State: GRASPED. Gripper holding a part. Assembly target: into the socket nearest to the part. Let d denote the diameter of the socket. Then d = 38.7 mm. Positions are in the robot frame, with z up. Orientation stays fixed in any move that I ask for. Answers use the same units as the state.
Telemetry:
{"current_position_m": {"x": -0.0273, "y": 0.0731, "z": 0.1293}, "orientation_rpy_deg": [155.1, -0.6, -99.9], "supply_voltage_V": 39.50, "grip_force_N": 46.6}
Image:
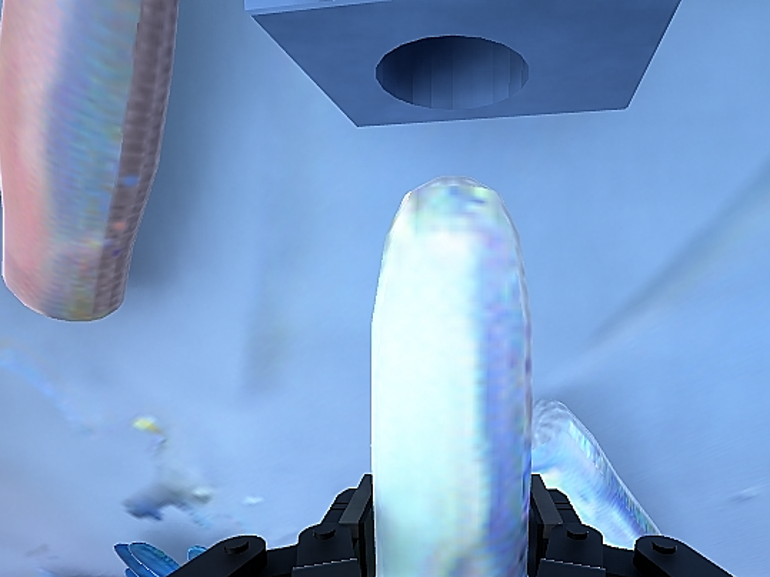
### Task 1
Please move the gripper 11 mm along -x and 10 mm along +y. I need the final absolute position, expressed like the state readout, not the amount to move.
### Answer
{"x": -0.0383, "y": 0.0831, "z": 0.1293}
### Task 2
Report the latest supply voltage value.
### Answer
39.50 V
